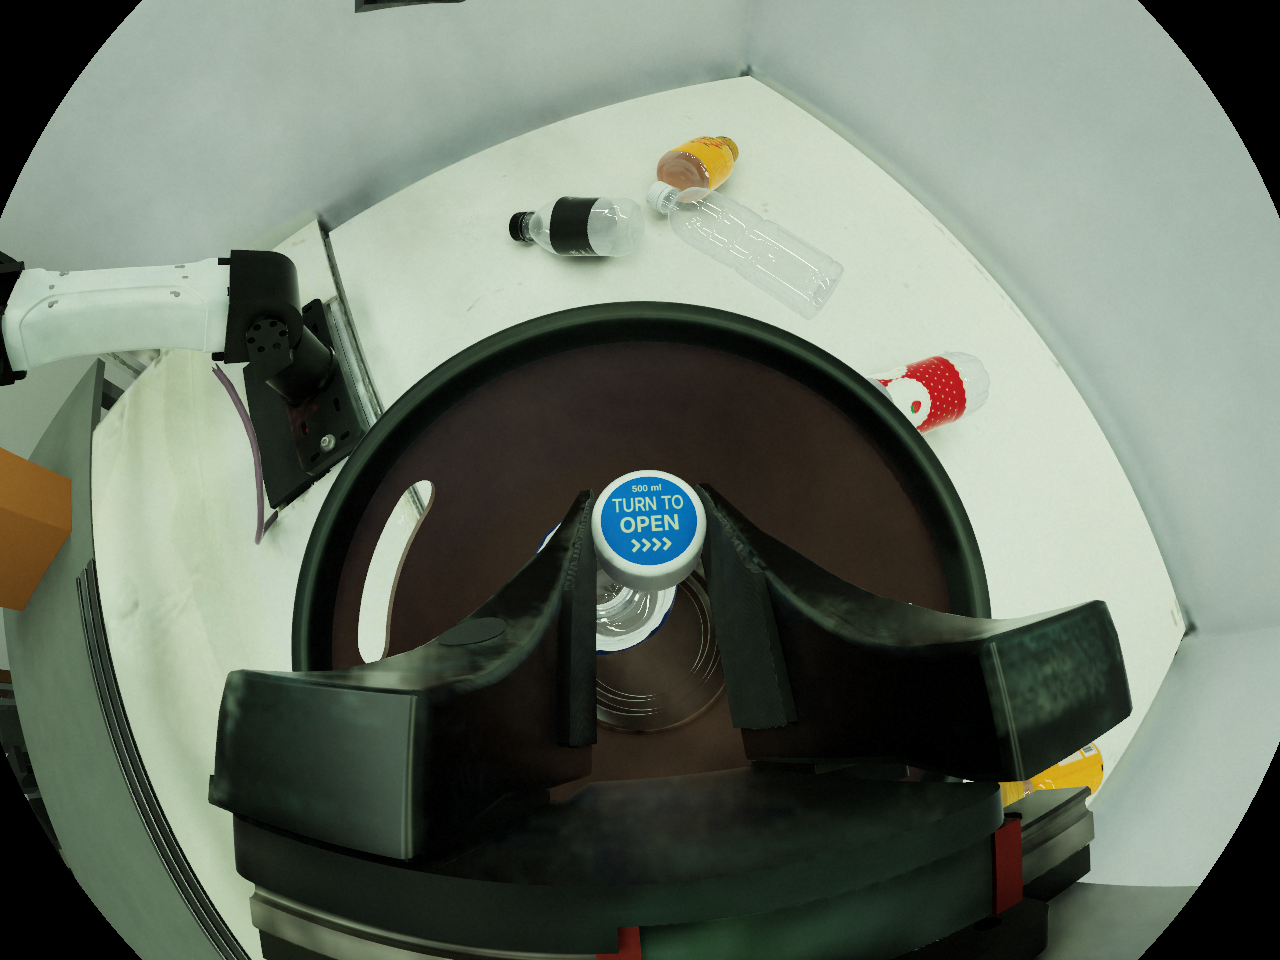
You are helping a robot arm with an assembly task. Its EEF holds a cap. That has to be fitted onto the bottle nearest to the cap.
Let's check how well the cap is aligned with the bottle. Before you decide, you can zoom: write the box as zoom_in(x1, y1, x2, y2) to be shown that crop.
zoom_in(470, 400, 780, 710)
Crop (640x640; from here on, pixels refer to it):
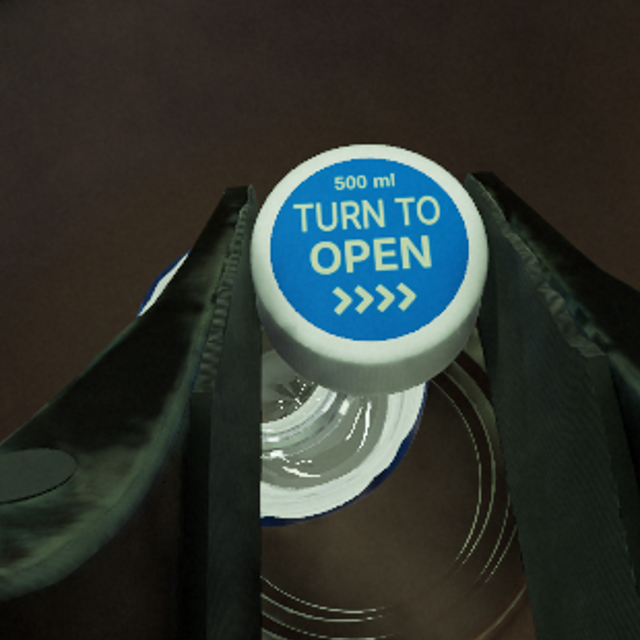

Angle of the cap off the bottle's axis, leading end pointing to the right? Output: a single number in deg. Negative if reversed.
1

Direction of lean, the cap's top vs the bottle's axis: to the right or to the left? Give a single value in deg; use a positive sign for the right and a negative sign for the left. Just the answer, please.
-1

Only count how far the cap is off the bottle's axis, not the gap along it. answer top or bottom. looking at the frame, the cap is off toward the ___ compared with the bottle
top

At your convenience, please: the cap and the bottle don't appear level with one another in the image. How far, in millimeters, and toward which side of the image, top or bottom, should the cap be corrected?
Toward the bottom, 8 mm

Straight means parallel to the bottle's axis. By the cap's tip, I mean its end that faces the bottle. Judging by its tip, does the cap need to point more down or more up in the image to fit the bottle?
up
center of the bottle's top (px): [254, 352]
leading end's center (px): [368, 287]
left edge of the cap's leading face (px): [256, 288]
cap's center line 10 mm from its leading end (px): [369, 260]
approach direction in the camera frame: [-0.01, 0.29, 0.96]
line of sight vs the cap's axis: 20°
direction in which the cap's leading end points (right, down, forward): [0.01, 0.46, 0.89]
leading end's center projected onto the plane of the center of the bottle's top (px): [365, 303]
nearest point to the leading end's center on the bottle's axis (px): [245, 341]
